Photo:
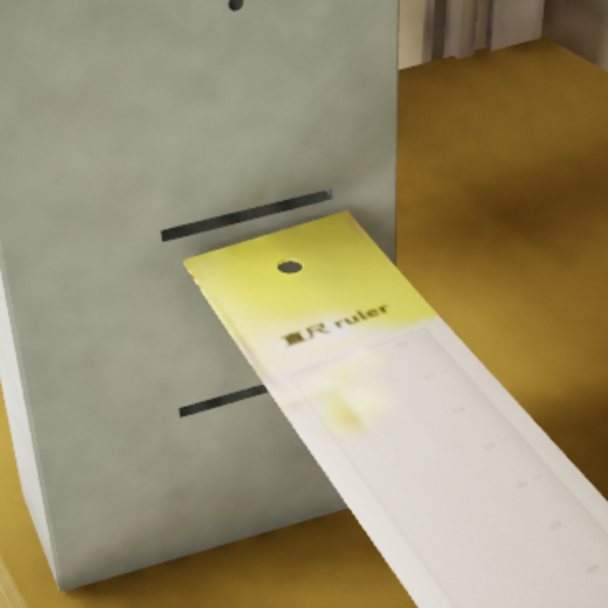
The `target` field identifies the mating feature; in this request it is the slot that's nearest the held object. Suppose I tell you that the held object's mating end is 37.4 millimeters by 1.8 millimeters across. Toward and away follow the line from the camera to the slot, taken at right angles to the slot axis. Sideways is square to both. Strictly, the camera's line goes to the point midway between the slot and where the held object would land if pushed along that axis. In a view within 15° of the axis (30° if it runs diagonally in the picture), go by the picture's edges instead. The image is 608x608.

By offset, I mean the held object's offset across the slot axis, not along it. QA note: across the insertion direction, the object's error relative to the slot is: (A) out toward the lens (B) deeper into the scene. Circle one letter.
B
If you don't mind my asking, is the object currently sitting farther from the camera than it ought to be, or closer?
farther
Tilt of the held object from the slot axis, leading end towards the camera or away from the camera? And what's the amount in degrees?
Towards, 4.1 deg
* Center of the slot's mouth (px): [248, 214]
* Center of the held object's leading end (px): [266, 236]
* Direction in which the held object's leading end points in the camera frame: [-0.42, -0.55, 0.72]
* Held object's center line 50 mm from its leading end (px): [382, 380]
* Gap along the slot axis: 6.0 mm
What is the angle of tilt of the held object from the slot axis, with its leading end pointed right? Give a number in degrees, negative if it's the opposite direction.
-0.8
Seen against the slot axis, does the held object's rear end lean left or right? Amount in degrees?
Right, 0.8 deg
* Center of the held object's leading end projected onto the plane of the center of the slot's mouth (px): [256, 222]
